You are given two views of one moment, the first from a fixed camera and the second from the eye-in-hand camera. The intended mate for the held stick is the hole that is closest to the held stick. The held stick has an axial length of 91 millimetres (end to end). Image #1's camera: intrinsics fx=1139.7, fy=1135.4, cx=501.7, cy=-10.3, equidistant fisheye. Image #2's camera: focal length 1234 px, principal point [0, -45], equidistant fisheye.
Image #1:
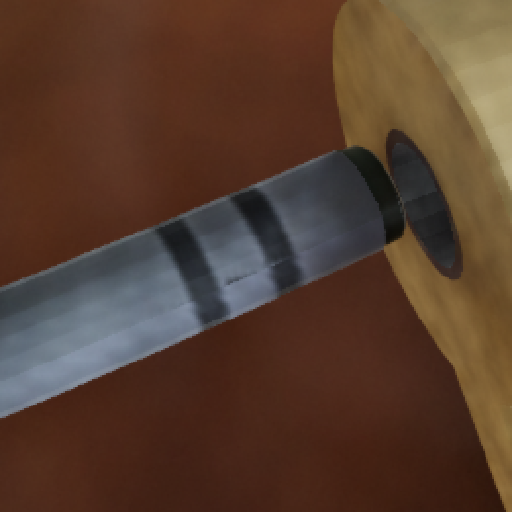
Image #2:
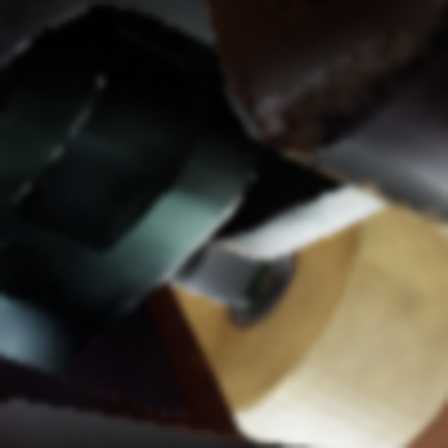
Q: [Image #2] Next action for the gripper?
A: Swing the held stick's tail end 6 deg toward the top of the picture, pivoting on its leading end. Shift the held stick 3 mm to the far side. Then guide it straight in.

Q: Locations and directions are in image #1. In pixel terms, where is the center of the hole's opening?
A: [422, 205]

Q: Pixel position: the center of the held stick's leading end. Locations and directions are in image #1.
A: [381, 189]

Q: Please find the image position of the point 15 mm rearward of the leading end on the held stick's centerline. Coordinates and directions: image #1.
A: [192, 273]

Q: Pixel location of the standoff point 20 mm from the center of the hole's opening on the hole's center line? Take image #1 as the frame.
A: [167, 302]

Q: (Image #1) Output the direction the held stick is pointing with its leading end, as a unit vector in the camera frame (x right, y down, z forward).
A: [0.81, -0.31, 0.50]

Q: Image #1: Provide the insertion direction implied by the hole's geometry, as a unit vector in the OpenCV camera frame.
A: [0.87, -0.29, 0.41]

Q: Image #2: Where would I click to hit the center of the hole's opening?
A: [261, 282]

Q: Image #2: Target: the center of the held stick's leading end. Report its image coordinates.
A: [252, 278]

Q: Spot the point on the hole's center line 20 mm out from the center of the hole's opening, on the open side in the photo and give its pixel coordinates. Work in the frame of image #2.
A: [124, 204]

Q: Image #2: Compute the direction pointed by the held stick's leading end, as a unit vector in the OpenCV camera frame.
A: [0.87, 0.43, 0.24]

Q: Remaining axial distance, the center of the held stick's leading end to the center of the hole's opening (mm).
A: 3 mm

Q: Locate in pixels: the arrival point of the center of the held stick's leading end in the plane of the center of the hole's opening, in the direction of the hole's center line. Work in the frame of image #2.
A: [272, 289]

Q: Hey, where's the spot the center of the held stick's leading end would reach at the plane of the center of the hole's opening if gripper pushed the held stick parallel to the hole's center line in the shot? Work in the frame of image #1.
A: [418, 175]

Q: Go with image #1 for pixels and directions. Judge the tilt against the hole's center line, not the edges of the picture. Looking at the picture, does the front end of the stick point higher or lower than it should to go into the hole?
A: higher

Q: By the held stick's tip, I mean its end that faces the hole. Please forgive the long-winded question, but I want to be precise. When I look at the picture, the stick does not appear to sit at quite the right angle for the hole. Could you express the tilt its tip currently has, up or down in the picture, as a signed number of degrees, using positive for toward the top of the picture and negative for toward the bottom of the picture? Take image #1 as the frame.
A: +3°
